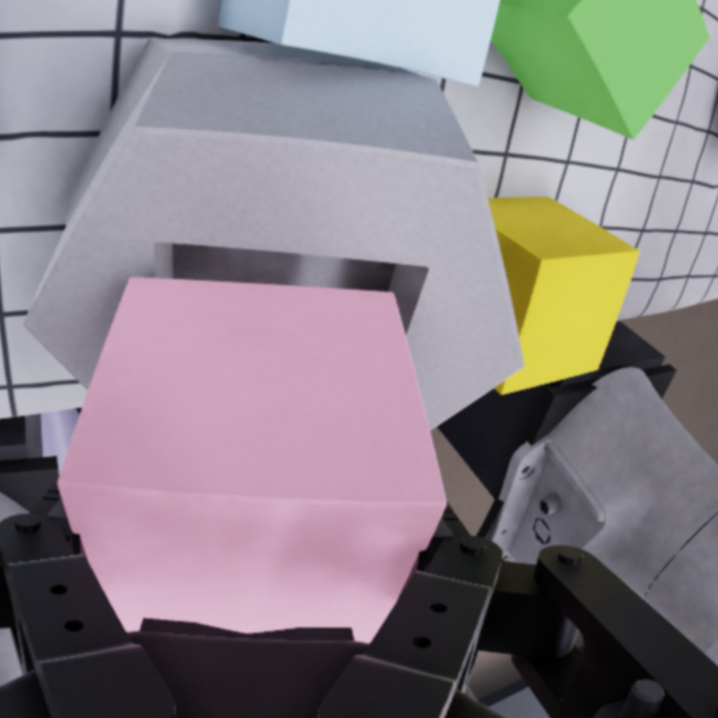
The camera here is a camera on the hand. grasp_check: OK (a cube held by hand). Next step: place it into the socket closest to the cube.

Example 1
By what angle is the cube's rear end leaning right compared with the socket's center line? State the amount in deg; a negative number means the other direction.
+0.6
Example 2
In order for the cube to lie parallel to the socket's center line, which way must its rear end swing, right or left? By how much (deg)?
left, 0.6°
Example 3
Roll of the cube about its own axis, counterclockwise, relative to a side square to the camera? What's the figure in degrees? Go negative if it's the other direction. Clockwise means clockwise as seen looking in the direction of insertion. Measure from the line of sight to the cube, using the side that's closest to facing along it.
-0.7
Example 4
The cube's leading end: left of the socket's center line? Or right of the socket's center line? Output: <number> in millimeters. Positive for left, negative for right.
+6.7
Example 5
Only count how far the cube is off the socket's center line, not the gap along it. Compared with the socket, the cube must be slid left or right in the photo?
Right
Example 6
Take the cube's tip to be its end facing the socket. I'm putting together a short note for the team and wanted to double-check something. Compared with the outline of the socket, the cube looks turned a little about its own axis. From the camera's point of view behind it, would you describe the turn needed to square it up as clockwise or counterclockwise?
Clockwise
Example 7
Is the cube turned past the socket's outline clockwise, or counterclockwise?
counterclockwise
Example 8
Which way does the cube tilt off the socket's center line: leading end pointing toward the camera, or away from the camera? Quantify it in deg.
away, 9.3°
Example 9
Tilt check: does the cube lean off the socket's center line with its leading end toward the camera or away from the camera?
away
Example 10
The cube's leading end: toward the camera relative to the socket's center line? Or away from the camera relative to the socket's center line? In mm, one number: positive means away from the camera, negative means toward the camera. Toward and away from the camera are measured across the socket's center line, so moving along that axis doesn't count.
+5.0
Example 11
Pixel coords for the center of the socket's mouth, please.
[279, 348]
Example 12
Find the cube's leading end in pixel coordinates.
[255, 384]
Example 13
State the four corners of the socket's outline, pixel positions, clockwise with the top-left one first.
[153, 241], [429, 267], [372, 426], [163, 410]
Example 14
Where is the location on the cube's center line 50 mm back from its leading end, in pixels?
[249, 524]
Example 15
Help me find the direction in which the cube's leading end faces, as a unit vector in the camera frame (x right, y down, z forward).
[0.02, -0.60, 0.80]
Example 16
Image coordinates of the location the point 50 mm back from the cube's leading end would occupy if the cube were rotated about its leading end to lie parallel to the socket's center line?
[246, 540]
